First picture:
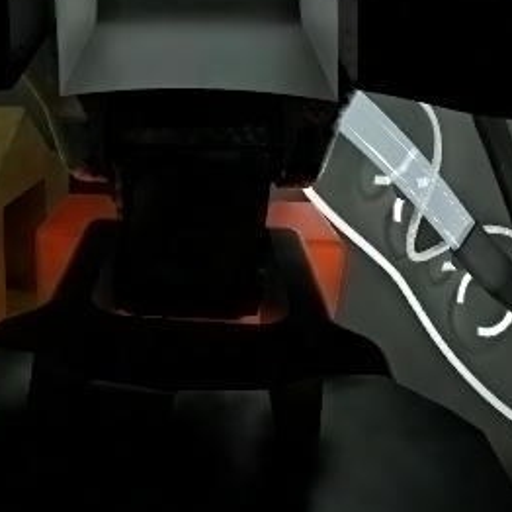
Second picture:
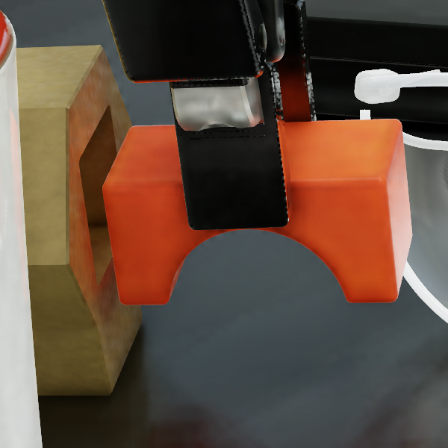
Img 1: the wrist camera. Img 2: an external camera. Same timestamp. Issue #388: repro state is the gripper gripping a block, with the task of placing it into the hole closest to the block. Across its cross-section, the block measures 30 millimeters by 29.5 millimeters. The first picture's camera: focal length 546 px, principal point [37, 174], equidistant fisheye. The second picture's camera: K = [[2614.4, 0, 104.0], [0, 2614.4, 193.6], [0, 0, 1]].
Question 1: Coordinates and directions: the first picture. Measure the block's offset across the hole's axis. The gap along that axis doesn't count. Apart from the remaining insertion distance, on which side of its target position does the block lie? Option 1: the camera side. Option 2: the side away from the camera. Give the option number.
2
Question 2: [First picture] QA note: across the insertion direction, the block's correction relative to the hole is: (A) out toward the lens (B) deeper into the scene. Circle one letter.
A
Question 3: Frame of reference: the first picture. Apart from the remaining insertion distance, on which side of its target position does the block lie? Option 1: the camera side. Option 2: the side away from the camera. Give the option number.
2
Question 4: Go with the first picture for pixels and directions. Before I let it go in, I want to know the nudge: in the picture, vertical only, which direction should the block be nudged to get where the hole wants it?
Up
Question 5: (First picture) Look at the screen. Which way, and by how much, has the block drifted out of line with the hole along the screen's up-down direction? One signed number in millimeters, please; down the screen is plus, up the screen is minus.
+2.7 mm
